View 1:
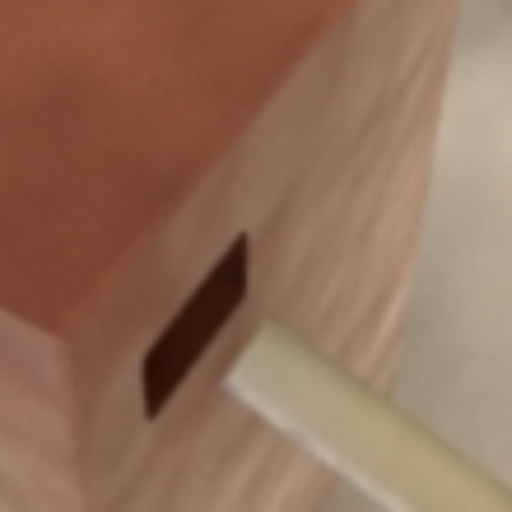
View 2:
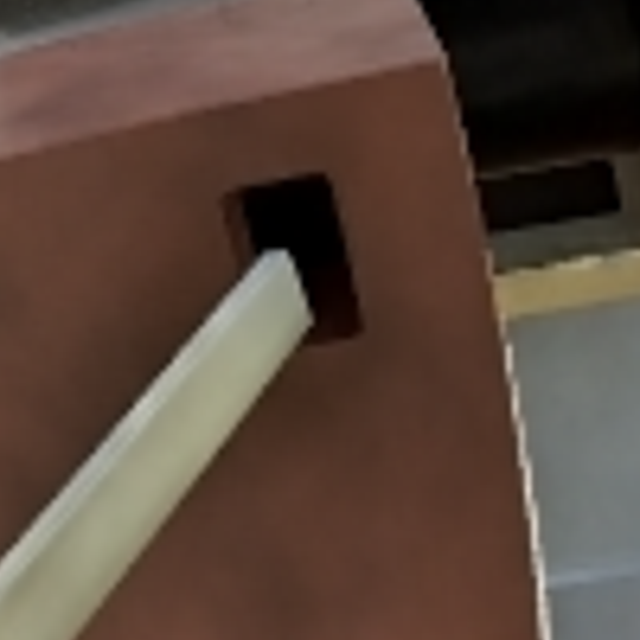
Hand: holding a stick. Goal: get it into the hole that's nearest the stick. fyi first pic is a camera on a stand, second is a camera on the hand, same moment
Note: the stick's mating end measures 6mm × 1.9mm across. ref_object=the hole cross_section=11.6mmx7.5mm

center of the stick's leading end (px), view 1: [244, 347]
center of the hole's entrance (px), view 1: [198, 324]
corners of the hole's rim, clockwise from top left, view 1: [247, 224], [246, 294], [147, 427], [140, 360]
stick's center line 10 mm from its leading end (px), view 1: [377, 436]
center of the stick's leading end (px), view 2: [288, 287]
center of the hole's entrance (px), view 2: [293, 265]
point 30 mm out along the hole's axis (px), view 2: [299, 474]
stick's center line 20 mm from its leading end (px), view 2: [176, 452]
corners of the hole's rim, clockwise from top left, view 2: [217, 193], [327, 170], [366, 336], [259, 355]
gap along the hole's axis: 3.2 mm
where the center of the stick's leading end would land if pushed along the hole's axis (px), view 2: [287, 270]
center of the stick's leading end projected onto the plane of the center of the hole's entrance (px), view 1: [201, 325]

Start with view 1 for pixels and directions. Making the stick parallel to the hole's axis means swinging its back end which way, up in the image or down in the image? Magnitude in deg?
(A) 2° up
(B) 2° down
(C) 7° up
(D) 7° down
C

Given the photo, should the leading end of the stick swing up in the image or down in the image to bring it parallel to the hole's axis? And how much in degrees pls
7° down

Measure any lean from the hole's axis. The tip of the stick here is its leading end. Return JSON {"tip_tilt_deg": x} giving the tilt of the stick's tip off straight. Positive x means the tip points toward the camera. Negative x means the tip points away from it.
{"tip_tilt_deg": 19}

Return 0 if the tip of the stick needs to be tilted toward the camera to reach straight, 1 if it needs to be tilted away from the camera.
1
